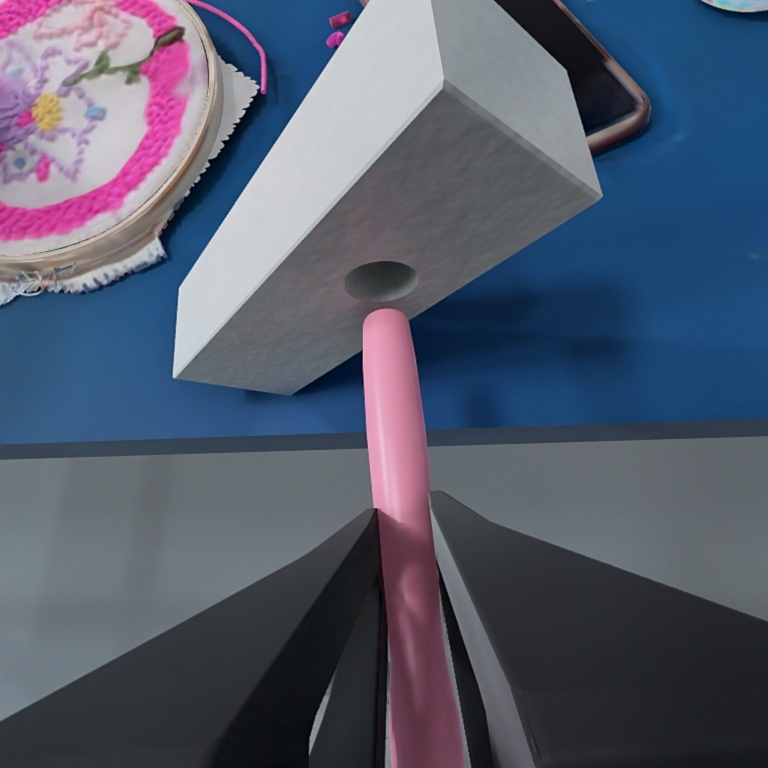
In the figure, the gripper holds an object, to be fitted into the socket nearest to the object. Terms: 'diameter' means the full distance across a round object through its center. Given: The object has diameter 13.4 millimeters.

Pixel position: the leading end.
(385, 320)

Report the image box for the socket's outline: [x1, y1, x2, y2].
[343, 261, 418, 301]

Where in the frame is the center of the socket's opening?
(381, 283)

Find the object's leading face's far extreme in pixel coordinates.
(386, 331)

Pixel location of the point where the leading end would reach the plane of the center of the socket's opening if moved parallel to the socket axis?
(384, 306)

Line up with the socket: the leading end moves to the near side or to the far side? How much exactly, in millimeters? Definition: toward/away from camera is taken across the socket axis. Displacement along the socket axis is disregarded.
11.3 mm to the near side

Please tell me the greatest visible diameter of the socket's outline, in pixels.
76

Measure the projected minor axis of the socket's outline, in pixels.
41

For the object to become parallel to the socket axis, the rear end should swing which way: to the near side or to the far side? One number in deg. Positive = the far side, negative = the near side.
5

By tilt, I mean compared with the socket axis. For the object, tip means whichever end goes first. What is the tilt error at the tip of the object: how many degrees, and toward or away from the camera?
5° away from the camera

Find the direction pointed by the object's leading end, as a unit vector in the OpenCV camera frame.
[-0.08, -0.91, 0.41]

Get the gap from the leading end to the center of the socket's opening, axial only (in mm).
4.1
